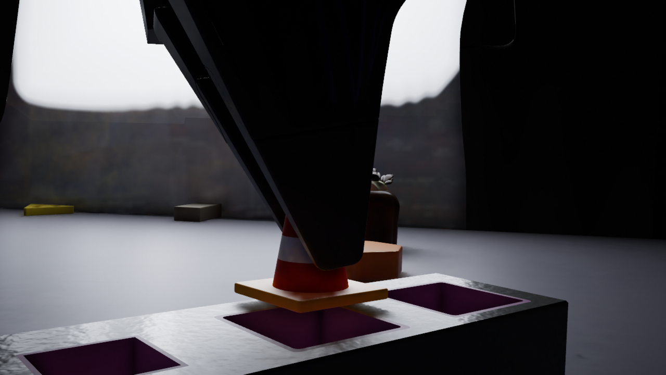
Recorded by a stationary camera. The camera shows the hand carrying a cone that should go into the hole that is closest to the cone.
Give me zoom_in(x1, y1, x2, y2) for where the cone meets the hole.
zoom_in(140, 35, 480, 375)
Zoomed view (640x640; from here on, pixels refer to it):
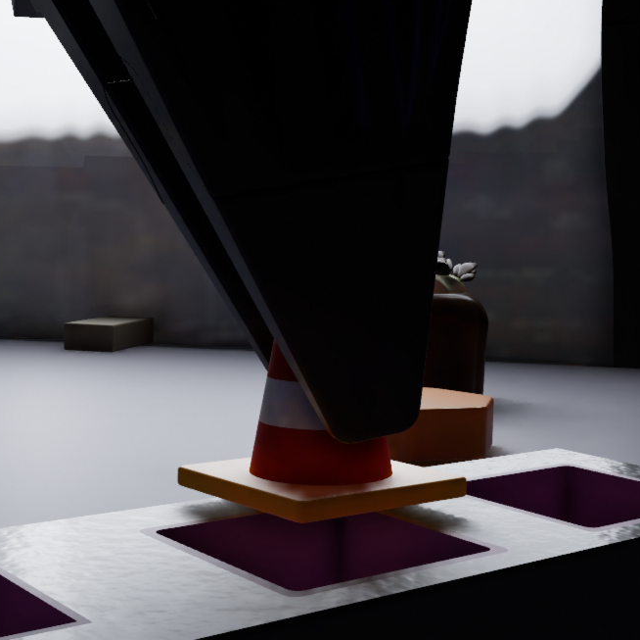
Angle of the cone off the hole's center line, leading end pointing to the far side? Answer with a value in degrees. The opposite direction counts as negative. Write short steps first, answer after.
If it were straight, the cone would be seen about 77° from end-on
It's seen about 78° from end-on
Its top leans 78 - 77 = 1° to the far side, so its leading end points to the near side
Answer: -1
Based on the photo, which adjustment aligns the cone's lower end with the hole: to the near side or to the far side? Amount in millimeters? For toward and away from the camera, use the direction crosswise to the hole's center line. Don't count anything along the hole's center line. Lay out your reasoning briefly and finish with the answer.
Leading end at (320, 490), hole at (321, 540)
Gap along the axis ≈ 2.3 mm
Pushed straight in, it lands at (320, 507)
Its miss has a component of 32.2 px to the far side
Scale that way ≈ 1.97 px/mm
Offset = 32.2 / 1.97 = 16.3 mm
Answer: near side, 16.3 mm
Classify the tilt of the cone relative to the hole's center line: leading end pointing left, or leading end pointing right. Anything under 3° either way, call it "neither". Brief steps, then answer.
Leading end at (320, 490)
10 mm back along its center line: (322, 415)
If it were straight, that would be at (322, 415)
The difference has a component of 0.3 px left
At about 7.53 px/mm, that's 0.3 / 7.53 = 0.0 mm
Its top leans asin(0.0 / 10) = 0° that way
Answer: neither
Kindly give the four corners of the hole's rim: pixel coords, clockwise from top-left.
(151, 531), (340, 501), (495, 549), (294, 592)
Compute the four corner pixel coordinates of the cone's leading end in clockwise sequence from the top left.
(174, 484), (336, 463), (470, 496), (300, 524)
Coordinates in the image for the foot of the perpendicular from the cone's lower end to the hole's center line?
(321, 521)
